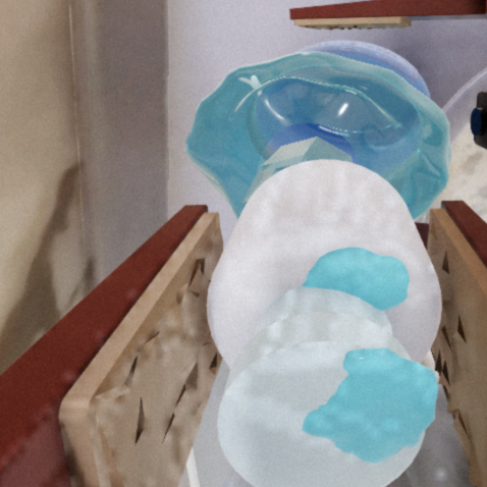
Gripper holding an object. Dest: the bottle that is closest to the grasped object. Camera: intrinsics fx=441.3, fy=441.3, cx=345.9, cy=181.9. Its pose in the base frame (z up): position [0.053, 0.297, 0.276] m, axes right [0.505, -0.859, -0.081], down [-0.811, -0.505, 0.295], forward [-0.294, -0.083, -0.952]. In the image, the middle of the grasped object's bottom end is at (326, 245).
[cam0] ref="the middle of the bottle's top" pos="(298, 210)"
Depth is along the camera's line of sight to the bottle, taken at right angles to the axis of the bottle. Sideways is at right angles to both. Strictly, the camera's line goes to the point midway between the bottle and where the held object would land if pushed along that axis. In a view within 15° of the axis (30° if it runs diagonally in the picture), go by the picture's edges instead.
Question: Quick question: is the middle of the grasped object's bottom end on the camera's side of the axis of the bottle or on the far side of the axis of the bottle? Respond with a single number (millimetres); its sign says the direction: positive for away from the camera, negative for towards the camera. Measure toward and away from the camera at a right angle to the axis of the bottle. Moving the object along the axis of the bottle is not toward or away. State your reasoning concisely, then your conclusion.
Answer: Leading end at (326, 245), bottle at (298, 210)
Gap along the axis ≈ 21.0 mm
Pushed straight on, it lands at (338, 204)
Its miss has a component of 21.2 px towards the camera
Scale that way ≈ 4.22 px/mm
Offset = 21.2 / 4.22 = 5.0 mm
=> -5.0
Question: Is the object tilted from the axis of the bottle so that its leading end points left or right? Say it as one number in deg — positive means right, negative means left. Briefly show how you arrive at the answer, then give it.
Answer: Leading end at (326, 245)
30 mm back along its center line: (324, 367)
If it were straight, that would be at (292, 364)
The difference has a component of 31.4 px right
At about 9.15 px/mm, that's 31.4 / 9.15 = 3.4 mm
Its back end leans asin(3.4 / 30) = 7° that way, so its leading end points left
=> -7
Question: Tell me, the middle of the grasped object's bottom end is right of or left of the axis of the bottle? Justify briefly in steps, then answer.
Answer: Leading end at (326, 245), bottle at (298, 210)
Gap along the axis ≈ 21.0 mm
Pushed straight on, it lands at (338, 204)
Its miss has a component of 34.4 px right
Scale that way ≈ 4.54 px/mm
Offset = 34.4 / 4.54 = 7.6 mm
=> Right
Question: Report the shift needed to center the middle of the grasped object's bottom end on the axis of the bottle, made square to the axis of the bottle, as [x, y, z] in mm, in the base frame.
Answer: [-6.1, 6.7, 0.0]
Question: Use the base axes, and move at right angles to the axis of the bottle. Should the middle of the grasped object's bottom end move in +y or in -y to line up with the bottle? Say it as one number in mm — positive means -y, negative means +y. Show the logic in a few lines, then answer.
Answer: Move right ≈ -7.6 mm, along [0.15, -0.99, 0.00]
Move away from the camera ≈ 5.0 mm, along [-0.99, -0.15, 0.00]
y: -7.6 × -0.99 + 5.0 × -0.15 = 6.8 mm
=> -6.8
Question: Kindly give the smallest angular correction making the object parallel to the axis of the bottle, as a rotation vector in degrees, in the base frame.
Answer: [-6, -3, 0]
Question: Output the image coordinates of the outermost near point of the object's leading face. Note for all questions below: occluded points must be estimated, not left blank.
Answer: (360, 165)
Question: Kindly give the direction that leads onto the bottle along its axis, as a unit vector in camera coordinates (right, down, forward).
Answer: [0.08, -0.29, 0.95]
